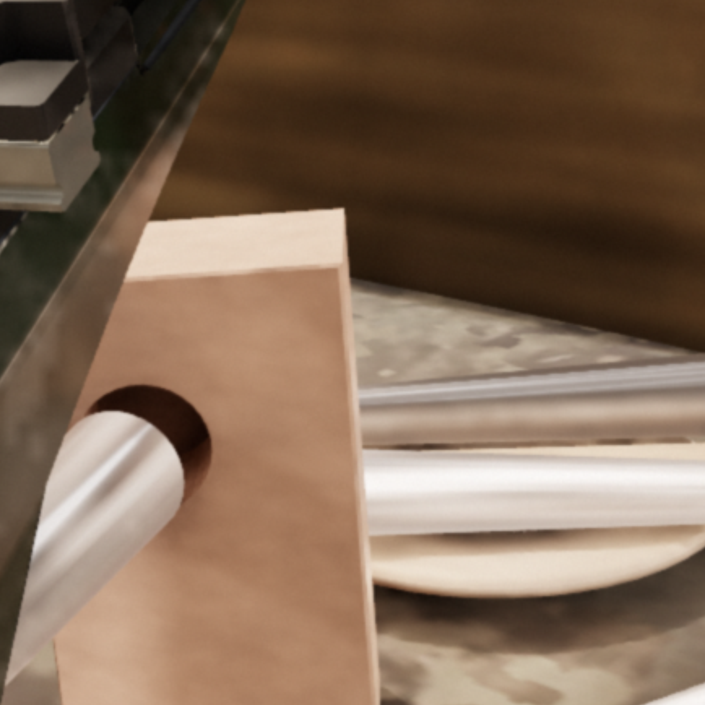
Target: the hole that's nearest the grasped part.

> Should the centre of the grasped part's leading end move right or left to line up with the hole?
Right
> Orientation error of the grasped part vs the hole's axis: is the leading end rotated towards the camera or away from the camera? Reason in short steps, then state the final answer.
Leading end at (121, 473)
20 mm back along its center line: (67, 527)
If it were straight, that would be at (104, 524)
The difference has a component of 15.5 px away from the camera
At about 6.4 px/mm, that's 15.5 / 6.4 = 2.4 mm
Its rear end leans asin(2.4 / 20) = 7° that way, so its leading end points towards the camera
Answer: Towards
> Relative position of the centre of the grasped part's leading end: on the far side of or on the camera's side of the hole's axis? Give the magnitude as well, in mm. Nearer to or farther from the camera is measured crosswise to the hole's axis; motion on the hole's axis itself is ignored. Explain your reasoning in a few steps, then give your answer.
Leading end at (121, 473), hole at (143, 449)
Gap along the axis ≈ 5.2 mm
Pushed straight in, it lands at (126, 460)
Its miss has a component of 15.9 px away from the camera
Scale that way ≈ 5.95 px/mm
Offset = 15.9 / 5.95 = 2.7 mm
Answer: Far side, 2.7 mm
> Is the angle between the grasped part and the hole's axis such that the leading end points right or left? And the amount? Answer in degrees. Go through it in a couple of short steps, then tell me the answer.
Leading end at (121, 473)
20 mm back along its center line: (67, 527)
If it were straight, that would be at (104, 524)
The difference has a component of 33.9 px left
At about 6.99 px/mm, that's 33.9 / 6.99 = 4.8 mm
Its rear end leans asin(4.8 / 20) = 14° that way, so its leading end points right
Answer: Right, 14°
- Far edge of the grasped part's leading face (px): (105, 529)
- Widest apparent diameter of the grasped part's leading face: 135 px
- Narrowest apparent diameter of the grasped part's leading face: 114 px
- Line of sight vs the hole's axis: 22°
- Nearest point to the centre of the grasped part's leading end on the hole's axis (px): (139, 461)
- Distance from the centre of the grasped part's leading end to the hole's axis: 3.3 mm
